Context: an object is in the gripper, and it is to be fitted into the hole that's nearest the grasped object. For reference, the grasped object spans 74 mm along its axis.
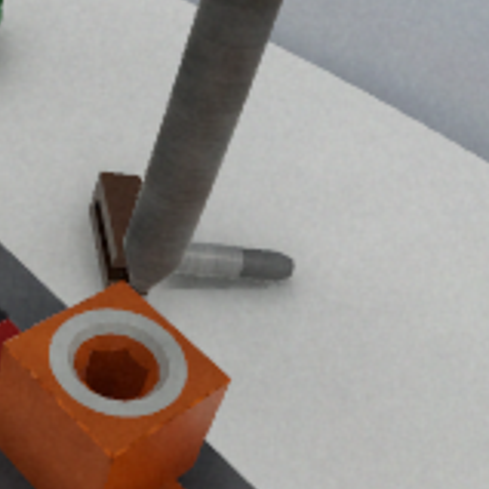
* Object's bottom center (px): (140, 284)
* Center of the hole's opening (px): (118, 360)
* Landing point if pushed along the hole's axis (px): (119, 360)
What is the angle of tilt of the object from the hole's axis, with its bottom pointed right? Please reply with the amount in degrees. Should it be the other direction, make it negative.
-3
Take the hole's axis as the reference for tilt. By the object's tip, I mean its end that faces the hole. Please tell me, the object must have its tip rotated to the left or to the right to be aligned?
To the right.
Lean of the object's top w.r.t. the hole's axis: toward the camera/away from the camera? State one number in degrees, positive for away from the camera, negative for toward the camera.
-2
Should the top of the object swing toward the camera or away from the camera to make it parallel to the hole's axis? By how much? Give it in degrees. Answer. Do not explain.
Away, 2°
